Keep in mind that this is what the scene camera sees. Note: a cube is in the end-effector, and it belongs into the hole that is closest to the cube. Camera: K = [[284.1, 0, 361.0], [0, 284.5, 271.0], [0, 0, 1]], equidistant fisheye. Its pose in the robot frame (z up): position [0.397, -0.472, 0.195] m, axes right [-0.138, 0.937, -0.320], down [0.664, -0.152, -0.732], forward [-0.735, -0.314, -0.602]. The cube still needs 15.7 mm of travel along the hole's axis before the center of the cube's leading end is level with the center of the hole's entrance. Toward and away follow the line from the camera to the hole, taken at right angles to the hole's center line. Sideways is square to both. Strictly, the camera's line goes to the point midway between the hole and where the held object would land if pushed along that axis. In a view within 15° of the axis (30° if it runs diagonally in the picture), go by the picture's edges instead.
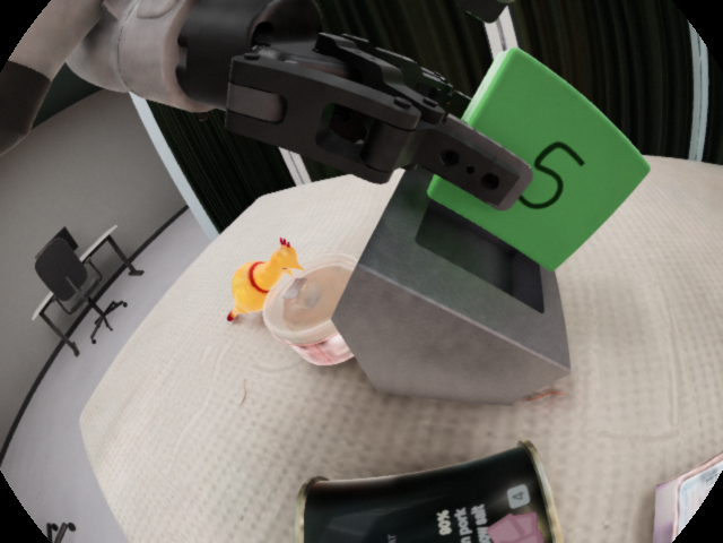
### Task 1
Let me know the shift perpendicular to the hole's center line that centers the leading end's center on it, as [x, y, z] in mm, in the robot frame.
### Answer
[9.3, 3.6, -4.0]
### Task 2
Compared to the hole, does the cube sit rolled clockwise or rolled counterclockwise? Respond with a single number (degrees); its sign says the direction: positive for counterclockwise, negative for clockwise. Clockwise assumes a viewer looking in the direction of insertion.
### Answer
+0.6
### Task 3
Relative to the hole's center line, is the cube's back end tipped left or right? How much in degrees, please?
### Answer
right, 0.8 degrees
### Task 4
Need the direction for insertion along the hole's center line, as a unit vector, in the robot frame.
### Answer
[-0.11, -0.61, -0.78]
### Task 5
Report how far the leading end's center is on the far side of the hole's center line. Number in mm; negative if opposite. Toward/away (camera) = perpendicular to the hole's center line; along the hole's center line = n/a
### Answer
+5.3
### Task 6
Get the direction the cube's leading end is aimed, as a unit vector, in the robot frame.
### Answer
[-0.11, -0.62, -0.78]
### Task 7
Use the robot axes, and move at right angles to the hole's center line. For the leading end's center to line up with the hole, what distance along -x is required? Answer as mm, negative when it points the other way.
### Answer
-9.3
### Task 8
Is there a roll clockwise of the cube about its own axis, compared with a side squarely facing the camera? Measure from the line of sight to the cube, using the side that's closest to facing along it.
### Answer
no
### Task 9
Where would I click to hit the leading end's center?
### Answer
(495, 200)
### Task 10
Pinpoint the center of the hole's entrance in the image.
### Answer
(489, 235)
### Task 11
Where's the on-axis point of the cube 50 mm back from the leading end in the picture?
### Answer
(550, 125)
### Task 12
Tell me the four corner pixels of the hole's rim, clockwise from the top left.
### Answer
(435, 172), (533, 231), (549, 318), (414, 243)
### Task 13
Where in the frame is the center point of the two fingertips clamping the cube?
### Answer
(506, 156)
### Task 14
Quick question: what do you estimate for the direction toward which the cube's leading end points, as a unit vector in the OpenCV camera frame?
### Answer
[-0.32, 0.59, 0.74]
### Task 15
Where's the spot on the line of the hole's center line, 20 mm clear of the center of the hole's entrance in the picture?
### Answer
(511, 209)
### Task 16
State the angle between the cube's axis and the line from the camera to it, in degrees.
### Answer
68.9 degrees
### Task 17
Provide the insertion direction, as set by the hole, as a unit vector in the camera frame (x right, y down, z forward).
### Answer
[-0.31, 0.60, 0.74]
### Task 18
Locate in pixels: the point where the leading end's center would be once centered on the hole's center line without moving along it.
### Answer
(506, 215)
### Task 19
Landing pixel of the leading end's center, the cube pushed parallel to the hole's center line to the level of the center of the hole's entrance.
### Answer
(479, 221)
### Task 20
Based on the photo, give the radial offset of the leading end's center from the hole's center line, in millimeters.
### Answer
10.7 mm
